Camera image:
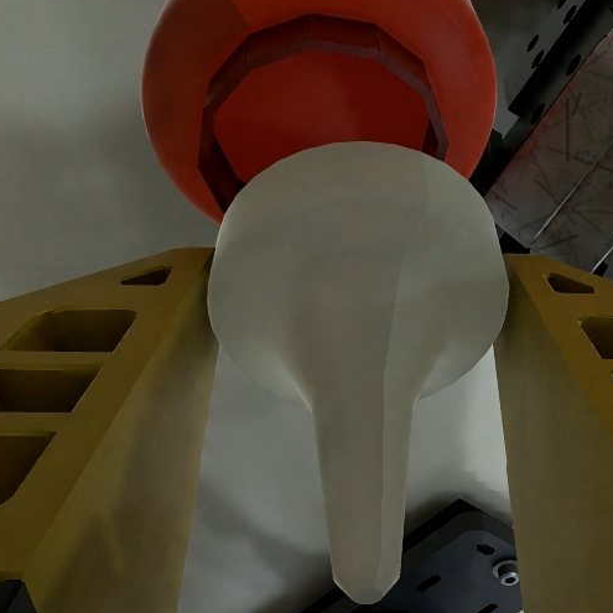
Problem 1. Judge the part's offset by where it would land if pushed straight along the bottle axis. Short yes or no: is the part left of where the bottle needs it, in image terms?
No
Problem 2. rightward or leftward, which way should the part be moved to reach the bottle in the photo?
leftward
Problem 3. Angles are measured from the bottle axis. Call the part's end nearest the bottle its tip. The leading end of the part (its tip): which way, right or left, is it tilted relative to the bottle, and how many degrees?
Right, 2°
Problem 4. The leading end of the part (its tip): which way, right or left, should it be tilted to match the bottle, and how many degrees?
Left, 2°
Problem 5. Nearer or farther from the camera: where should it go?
nearer
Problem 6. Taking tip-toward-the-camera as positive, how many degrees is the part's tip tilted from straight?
3 degrees
